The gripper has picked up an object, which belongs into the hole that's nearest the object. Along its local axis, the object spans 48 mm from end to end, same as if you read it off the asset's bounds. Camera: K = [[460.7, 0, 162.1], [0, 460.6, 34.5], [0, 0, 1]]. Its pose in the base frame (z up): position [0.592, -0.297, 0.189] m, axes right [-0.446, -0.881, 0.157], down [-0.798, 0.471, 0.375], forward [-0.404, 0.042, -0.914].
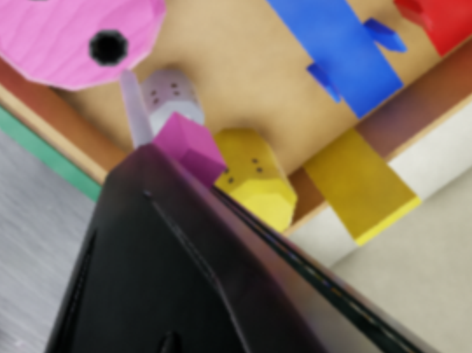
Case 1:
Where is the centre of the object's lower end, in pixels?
(125, 71)
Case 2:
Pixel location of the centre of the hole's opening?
(108, 48)
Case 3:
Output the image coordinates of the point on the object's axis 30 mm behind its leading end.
(144, 143)
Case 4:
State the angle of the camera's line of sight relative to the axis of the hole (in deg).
24°
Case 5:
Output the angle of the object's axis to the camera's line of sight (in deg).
26°
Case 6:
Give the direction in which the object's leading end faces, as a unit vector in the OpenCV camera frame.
[-0.19, -0.35, 0.92]
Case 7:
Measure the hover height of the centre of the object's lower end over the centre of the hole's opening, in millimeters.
8.3 mm
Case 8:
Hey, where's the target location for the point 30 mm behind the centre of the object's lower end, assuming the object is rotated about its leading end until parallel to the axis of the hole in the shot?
(140, 147)
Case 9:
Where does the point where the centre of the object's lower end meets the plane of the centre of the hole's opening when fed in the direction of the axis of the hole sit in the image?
(123, 56)
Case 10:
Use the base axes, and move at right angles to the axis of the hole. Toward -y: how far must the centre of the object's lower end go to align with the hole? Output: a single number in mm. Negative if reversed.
-2.0
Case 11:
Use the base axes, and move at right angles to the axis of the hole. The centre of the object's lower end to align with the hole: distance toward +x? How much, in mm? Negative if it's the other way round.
3.9
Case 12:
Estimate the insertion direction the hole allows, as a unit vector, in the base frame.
[0.00, 0.00, -1.00]
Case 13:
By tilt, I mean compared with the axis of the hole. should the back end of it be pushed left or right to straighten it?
left
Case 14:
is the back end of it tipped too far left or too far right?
right
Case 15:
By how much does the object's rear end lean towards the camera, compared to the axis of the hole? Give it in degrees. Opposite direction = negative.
1
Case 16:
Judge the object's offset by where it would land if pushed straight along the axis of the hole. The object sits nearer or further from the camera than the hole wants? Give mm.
Further, 3.0 mm.
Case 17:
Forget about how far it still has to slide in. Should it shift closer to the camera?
Yes
